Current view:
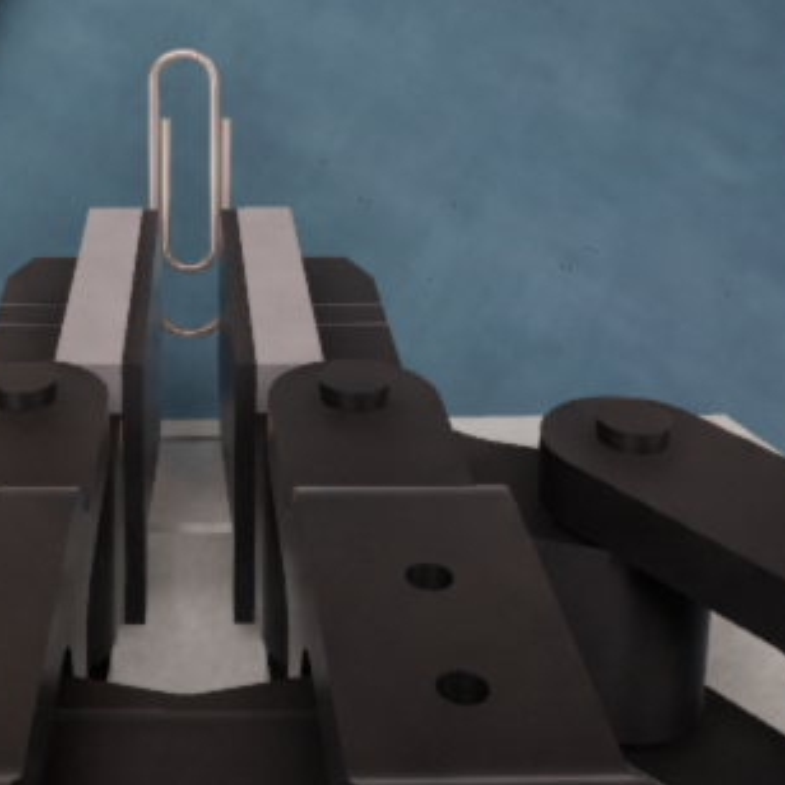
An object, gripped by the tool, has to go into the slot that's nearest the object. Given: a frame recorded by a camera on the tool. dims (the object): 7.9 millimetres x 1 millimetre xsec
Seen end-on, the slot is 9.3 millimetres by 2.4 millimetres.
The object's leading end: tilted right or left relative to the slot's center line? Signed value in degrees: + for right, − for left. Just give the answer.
0
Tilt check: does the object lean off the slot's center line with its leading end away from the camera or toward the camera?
away
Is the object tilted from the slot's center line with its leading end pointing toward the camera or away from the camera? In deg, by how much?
away, 7°
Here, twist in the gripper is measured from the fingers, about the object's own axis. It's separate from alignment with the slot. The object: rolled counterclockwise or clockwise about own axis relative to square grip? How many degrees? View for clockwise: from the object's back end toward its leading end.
0°
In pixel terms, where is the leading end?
(190, 338)
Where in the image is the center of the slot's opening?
(173, 439)
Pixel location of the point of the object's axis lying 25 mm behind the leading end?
(189, 85)
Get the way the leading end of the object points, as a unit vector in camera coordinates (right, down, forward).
[0.01, 0.99, 0.14]
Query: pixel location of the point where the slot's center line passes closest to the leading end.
(172, 341)
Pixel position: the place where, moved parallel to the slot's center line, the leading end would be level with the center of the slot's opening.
(191, 435)
